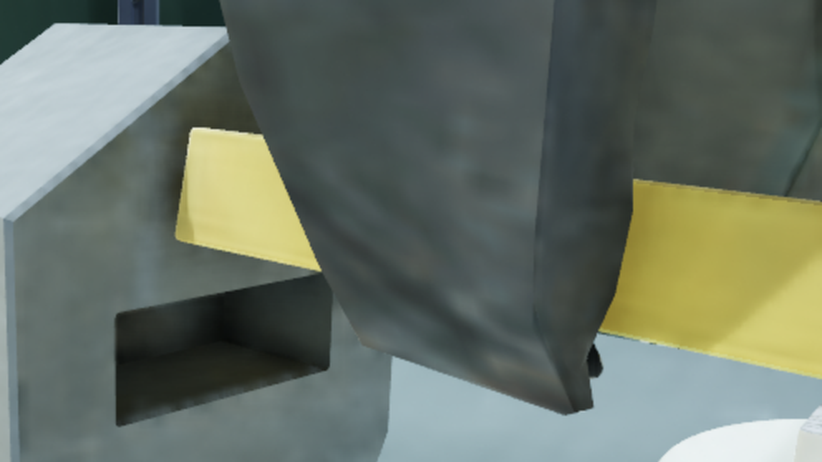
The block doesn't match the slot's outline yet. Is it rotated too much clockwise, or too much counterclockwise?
It's rotated too much clockwise.

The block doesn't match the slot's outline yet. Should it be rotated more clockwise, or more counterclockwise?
It should be rotated more counterclockwise.

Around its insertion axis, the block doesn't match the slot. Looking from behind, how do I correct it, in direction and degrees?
Counter-clockwise by 11°

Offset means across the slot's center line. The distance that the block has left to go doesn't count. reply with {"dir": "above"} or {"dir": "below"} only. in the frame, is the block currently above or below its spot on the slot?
{"dir": "above"}

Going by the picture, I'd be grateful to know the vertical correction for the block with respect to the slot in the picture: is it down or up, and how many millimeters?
Down, 14.9 mm

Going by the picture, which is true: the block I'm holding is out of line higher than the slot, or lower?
higher
